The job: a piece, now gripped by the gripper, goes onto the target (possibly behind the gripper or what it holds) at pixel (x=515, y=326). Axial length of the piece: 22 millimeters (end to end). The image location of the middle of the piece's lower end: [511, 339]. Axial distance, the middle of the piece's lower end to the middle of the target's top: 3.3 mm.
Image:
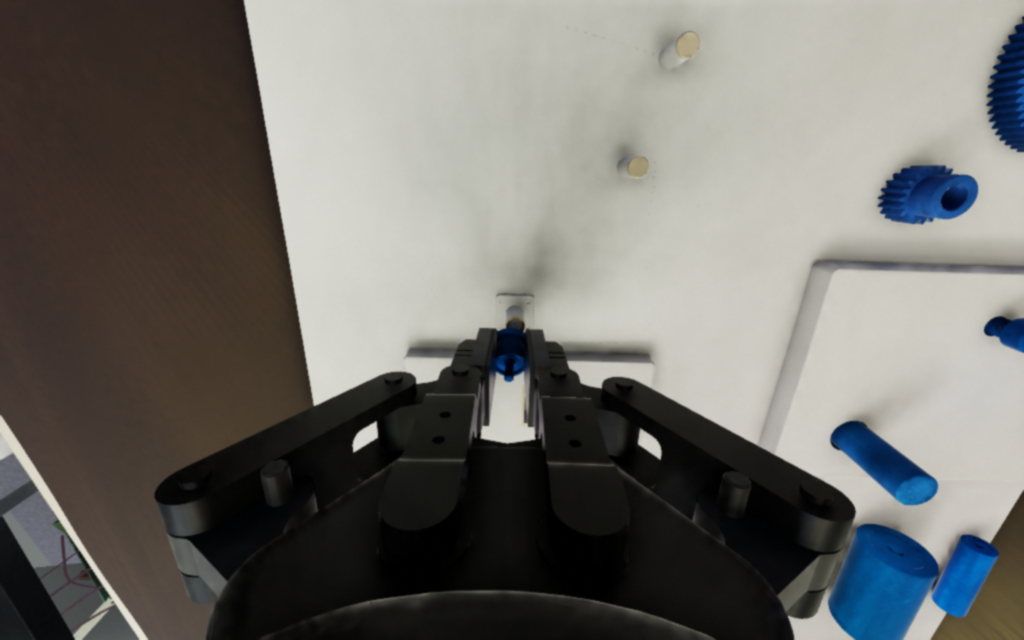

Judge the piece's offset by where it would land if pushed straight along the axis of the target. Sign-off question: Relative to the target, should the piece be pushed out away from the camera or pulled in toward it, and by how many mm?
In toward the camera, 4.4 mm
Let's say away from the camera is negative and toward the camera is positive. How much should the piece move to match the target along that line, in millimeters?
+4.4 mm
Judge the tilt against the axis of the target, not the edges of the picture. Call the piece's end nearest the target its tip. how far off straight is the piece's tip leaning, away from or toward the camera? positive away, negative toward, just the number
-20°
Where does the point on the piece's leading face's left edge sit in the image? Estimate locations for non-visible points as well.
[494, 338]
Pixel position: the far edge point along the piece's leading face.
[511, 351]
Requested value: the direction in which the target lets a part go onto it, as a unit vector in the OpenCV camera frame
[0.01, -0.36, 0.93]
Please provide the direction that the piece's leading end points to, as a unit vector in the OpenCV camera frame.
[0.03, -0.66, 0.75]
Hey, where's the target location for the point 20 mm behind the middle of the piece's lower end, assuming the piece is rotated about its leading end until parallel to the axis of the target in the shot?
[510, 360]
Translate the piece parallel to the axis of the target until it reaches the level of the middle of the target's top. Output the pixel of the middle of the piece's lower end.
[511, 336]
